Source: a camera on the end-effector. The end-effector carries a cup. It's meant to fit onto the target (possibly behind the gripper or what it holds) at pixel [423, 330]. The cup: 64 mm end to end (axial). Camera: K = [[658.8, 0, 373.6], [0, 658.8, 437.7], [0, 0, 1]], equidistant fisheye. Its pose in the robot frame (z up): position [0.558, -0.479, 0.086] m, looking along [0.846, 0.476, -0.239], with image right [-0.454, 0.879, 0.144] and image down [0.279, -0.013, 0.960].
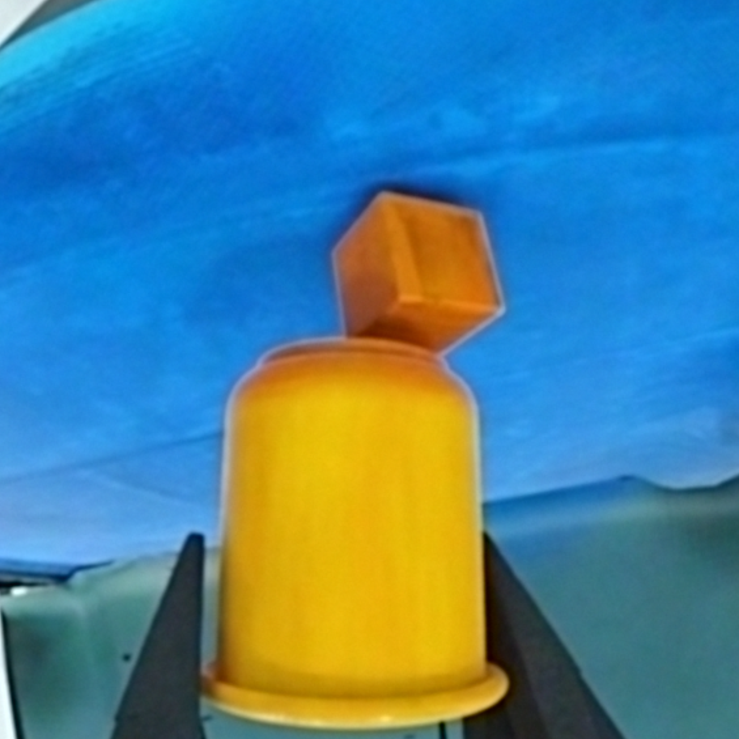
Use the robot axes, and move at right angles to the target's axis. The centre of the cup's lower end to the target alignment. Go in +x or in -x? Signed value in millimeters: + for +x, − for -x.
-5.3
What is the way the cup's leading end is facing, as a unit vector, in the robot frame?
[-0.13, 0.10, -0.99]
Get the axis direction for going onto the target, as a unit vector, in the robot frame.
[0.00, 0.00, -1.00]
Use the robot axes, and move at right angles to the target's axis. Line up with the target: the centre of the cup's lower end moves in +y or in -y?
+y
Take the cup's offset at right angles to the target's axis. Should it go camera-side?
No.
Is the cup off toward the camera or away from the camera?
toward the camera
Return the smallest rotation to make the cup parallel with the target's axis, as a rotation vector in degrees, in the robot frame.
[-6, -7, 0]
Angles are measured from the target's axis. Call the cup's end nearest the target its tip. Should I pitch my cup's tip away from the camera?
Yes.
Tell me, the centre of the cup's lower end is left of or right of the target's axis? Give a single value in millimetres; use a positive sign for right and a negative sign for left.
-15.7
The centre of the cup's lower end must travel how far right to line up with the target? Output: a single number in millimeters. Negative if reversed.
+15.7
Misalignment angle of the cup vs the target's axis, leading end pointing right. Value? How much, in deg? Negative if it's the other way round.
+9
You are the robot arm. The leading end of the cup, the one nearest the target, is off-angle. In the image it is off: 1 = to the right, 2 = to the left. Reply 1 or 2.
1
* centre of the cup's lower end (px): (352, 368)
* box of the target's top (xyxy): [343, 298, 507, 356]
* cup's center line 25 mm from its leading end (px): (351, 491)
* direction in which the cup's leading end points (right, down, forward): [0.01, -0.98, 0.17]
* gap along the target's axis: 7.0 mm
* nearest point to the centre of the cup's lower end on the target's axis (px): (429, 361)
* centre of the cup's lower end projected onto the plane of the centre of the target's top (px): (348, 336)
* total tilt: 9 deg
